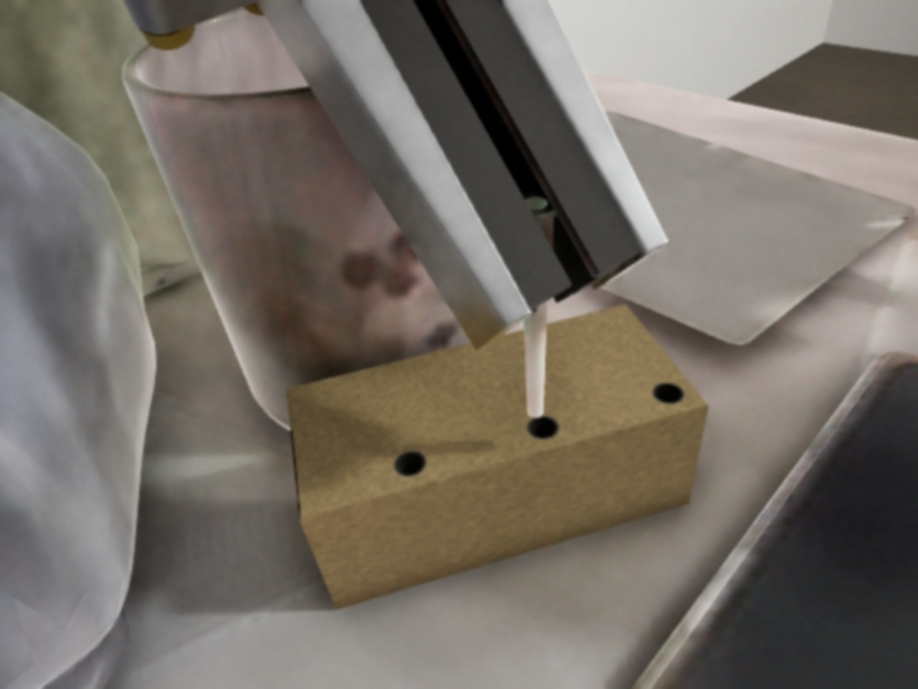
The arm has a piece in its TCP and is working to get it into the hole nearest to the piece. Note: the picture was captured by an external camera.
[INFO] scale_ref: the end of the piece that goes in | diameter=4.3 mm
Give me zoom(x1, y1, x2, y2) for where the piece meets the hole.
zoom(430, 290, 680, 540)
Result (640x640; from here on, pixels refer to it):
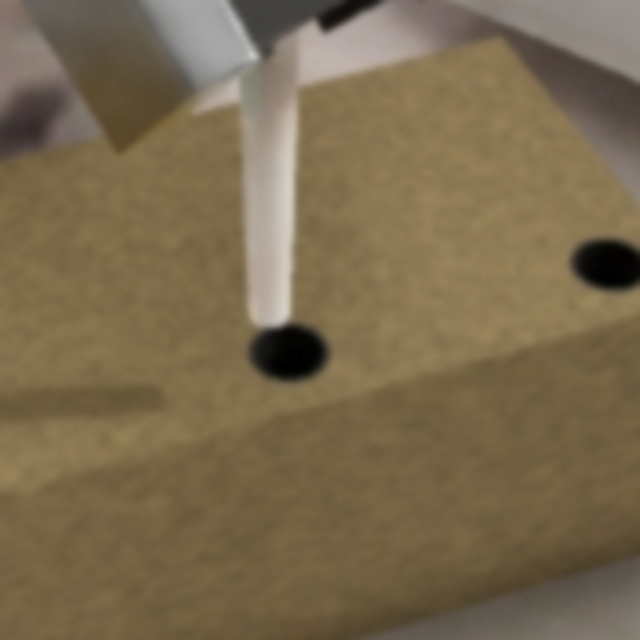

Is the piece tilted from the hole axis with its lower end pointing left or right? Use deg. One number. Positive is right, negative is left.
0

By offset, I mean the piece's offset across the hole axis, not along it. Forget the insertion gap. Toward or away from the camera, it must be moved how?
Away from the camera

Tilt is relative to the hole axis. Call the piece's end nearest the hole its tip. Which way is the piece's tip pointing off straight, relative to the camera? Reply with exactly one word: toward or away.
away

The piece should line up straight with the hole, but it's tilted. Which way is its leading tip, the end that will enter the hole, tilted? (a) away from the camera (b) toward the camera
a

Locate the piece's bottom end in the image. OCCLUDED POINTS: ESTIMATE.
(269, 312)

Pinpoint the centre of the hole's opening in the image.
(288, 352)

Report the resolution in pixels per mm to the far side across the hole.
8.7

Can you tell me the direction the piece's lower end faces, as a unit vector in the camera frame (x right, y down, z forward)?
[0.09, 0.74, 0.66]

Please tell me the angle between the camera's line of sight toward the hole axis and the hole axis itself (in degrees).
43

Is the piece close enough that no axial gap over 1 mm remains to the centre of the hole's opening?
no

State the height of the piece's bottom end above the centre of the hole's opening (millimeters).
9.4

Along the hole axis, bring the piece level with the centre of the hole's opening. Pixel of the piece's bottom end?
(272, 391)

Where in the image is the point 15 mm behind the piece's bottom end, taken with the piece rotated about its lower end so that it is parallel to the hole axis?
(264, 170)
